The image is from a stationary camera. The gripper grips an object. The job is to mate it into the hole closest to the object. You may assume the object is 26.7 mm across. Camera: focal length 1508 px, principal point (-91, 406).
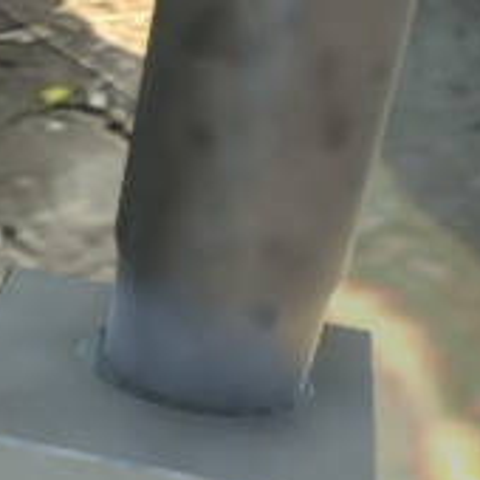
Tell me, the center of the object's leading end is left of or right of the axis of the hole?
right
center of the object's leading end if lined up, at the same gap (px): (197, 355)
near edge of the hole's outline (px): (186, 412)
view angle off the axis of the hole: 67.7 deg

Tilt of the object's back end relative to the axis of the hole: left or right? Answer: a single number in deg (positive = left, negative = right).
-0.9

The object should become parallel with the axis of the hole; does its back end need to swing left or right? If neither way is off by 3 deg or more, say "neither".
neither
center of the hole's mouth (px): (195, 365)
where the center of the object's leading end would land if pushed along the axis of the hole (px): (202, 372)
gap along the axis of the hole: 1 mm
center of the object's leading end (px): (204, 362)
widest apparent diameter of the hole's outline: 238 px
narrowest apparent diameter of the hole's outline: 89 px
